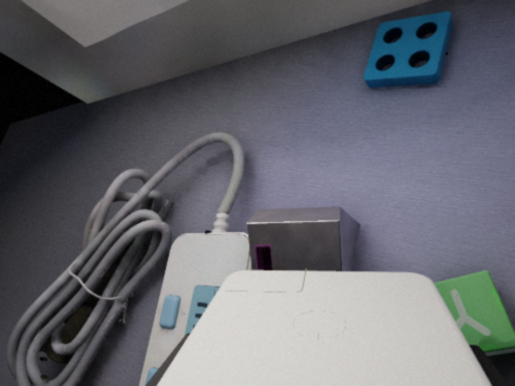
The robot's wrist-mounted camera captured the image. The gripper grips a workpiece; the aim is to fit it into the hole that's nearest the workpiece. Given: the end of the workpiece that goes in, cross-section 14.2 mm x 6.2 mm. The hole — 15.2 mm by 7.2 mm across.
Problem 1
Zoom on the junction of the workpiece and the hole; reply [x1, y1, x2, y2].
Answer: [170, 226, 330, 386]
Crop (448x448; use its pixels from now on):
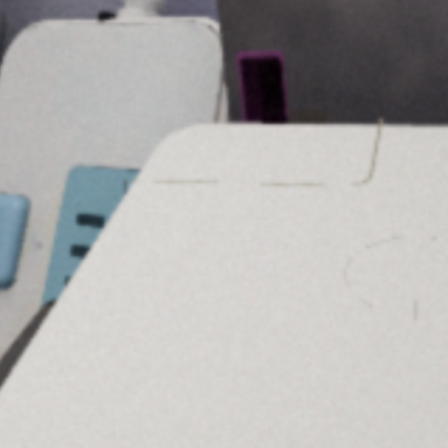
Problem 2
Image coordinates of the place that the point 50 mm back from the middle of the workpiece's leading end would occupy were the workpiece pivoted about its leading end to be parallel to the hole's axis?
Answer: (244, 357)
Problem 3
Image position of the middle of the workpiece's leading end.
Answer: (312, 152)
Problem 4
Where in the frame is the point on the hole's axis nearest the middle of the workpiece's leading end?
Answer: (239, 149)
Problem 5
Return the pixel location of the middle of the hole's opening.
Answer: (264, 98)
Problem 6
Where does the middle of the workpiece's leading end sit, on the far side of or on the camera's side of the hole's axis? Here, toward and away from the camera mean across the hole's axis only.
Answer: Camera's side
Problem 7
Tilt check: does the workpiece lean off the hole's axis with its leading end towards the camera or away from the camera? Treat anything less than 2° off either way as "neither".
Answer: neither
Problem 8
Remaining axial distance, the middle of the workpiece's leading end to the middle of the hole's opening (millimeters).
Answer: 20.1 mm
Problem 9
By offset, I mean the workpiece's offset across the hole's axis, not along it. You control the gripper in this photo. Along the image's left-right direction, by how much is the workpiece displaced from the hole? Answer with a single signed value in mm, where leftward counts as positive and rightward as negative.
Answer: -10.6 mm
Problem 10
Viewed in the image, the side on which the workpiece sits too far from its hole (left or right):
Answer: Right
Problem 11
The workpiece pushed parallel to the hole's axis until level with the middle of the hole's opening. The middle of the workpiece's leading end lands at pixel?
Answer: (329, 100)
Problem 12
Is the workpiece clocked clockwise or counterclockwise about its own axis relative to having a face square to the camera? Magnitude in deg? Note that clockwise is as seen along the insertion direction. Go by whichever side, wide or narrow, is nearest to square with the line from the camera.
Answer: Counterclockwise, 19.4°
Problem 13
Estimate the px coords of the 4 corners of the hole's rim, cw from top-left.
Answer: (239, 57), (280, 57), (288, 139), (248, 138)
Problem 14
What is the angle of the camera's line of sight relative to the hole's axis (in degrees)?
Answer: 25.8°
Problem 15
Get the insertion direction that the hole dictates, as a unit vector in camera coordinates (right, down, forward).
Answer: [0.21, -0.22, 0.95]
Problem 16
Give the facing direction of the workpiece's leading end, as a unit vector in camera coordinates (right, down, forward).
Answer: [0.20, -0.21, 0.96]
